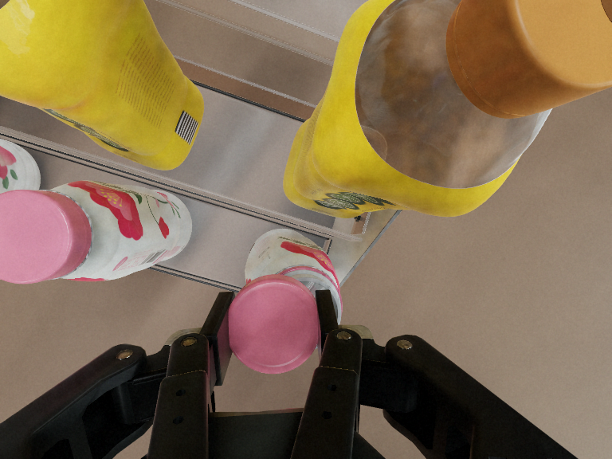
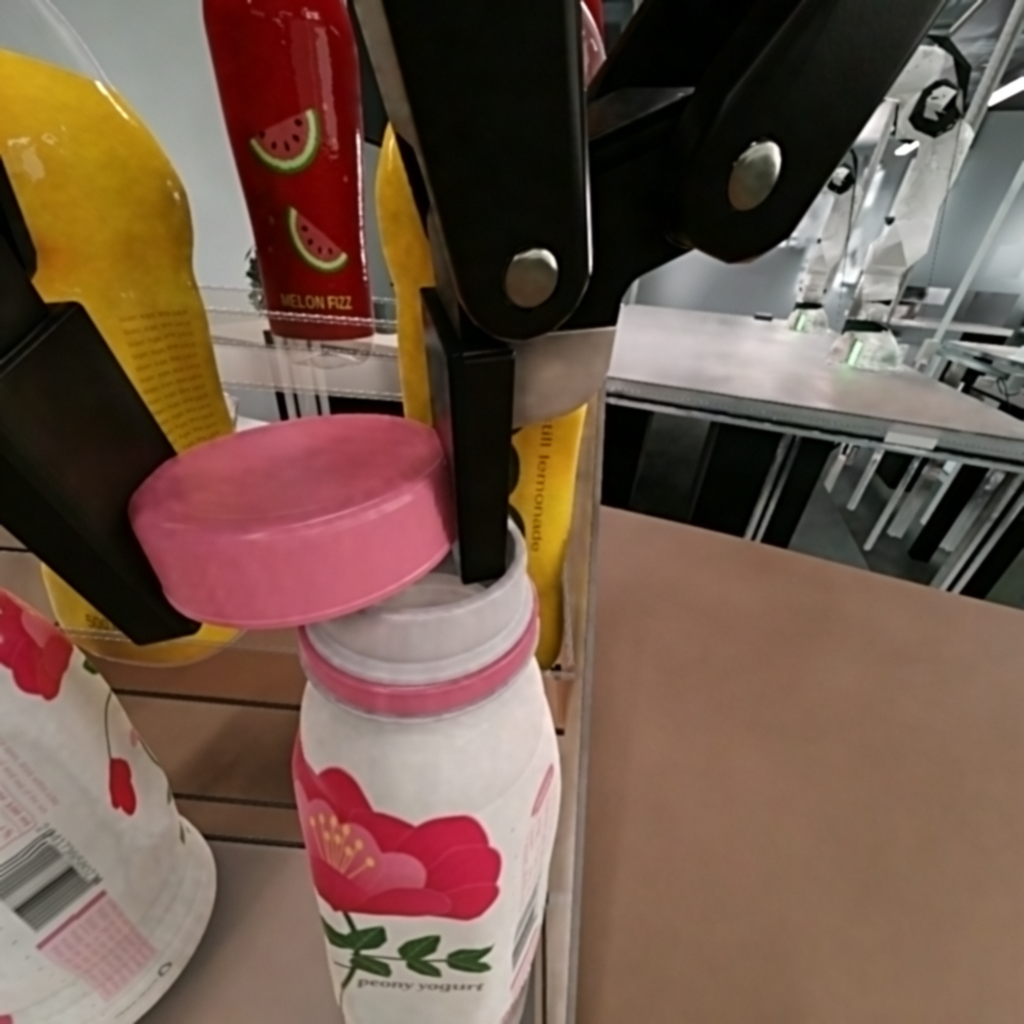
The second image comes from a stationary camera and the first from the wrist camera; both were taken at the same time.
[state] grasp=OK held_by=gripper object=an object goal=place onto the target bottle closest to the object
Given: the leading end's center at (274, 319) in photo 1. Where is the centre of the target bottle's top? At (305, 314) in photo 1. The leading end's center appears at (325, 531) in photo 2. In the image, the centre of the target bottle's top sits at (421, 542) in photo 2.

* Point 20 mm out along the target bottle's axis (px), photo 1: (310, 327)
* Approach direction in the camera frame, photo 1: [-0.12, -0.04, 0.99]
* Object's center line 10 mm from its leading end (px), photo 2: (307, 470)
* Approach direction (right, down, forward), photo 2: [-0.07, 0.86, 0.50]
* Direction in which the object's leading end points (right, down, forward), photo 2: [0.03, 0.87, 0.50]
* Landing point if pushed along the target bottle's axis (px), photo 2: (328, 552)
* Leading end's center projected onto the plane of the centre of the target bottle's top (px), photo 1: (274, 317)

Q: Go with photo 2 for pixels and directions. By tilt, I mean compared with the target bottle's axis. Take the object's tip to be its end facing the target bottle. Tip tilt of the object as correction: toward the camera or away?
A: As correction, the tip should be tilted 1.7° away from the camera.

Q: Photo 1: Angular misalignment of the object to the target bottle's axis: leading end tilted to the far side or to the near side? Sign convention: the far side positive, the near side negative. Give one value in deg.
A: 2.7

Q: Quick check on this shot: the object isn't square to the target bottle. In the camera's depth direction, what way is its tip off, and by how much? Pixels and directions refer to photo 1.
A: Away from the camera, 2.7°
